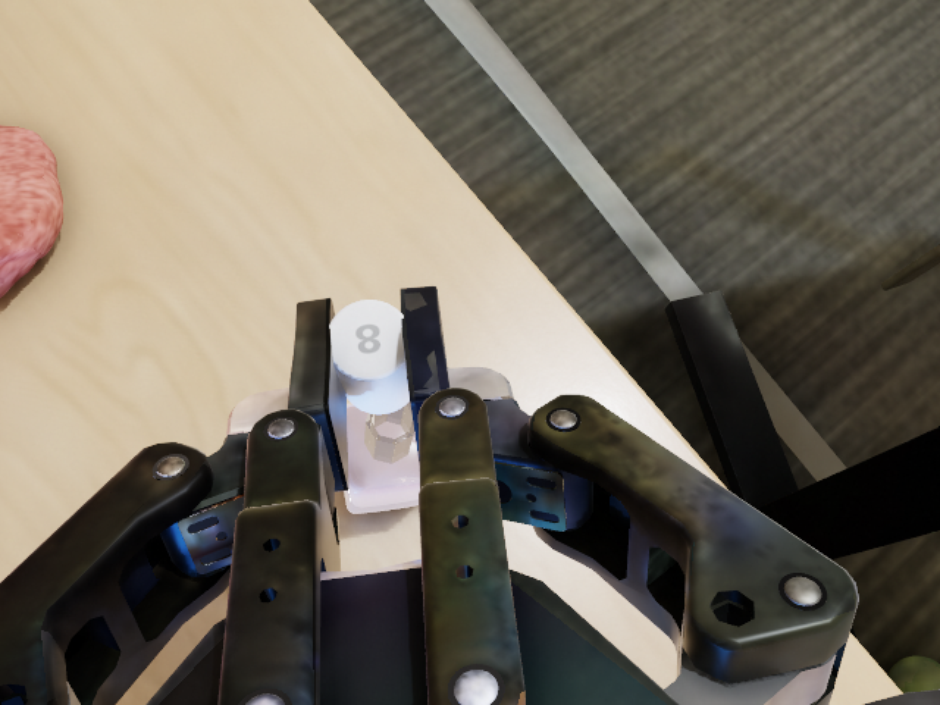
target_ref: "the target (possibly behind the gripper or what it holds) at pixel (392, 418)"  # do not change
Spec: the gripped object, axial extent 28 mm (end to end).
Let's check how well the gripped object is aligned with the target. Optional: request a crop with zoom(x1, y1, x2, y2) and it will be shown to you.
zoom(310, 310, 500, 500)
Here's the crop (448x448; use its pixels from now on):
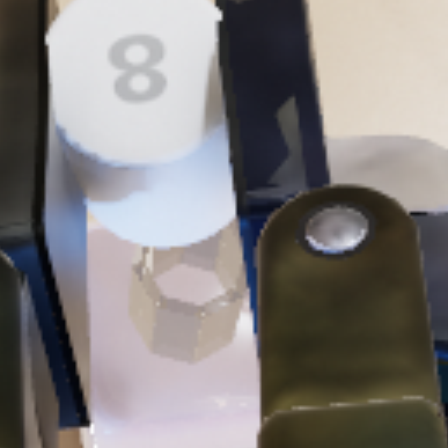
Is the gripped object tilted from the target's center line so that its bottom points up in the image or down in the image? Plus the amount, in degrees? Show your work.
Bottom at (166, 157)
20 mm back along its center line: (146, 95)
If it were straight, that would be at (172, 92)
The difference has a component of 3.5 px down in the image
At about 10.9 px/mm, that's 3.5 / 10.9 = 0.3 mm
Its tail end leans asin(0.3 / 20) = 1° that way, so its bottom points up in the image
Answer: up, 1°
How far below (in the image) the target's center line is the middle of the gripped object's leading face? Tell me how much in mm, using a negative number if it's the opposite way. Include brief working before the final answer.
Bottom at (166, 157), target at (195, 257)
Gap along the axis ≈ 29.6 mm
Pushed straight on, it lands at (159, 235)
Its miss has a component of 21.6 px up in the image
Scale that way ≈ 8.98 px/mm
Offset = 21.6 / 8.98 = 2.4 mm
Answer: -2.4
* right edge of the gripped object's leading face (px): (259, 157)
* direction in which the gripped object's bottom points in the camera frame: [0.00, 0.29, 0.96]
